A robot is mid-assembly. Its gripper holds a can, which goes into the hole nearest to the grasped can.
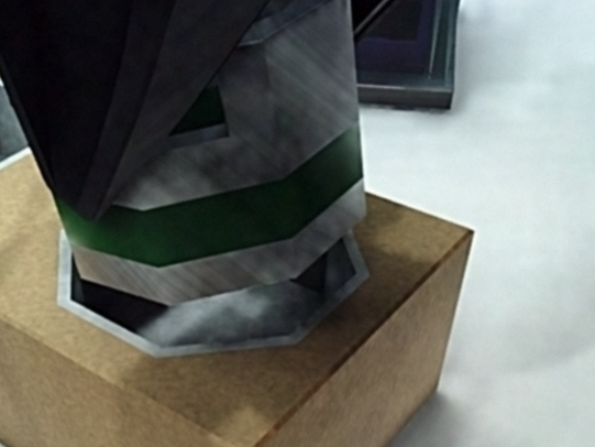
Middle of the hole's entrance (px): (208, 252)
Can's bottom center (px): (216, 221)
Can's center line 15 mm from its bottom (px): (196, 124)
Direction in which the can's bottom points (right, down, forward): [0.19, 0.75, 0.64]
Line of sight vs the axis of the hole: 55.2°
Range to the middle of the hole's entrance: 13.0 cm
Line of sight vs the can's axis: 63.1°
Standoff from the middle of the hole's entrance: 7.1 mm
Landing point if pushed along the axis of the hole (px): (218, 260)
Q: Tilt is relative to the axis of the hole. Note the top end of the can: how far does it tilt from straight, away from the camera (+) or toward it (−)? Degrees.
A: 5.4°
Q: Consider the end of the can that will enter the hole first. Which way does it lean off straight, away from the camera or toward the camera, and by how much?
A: Toward the camera, 5.4°
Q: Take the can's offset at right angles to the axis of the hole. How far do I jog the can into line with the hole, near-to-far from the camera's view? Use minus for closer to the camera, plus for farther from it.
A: +2.2 mm
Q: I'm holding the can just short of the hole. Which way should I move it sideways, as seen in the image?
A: Left.
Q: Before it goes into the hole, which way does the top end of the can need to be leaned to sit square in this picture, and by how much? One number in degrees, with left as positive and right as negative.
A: -9.1°
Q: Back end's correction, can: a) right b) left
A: a
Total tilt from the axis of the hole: 10.6°
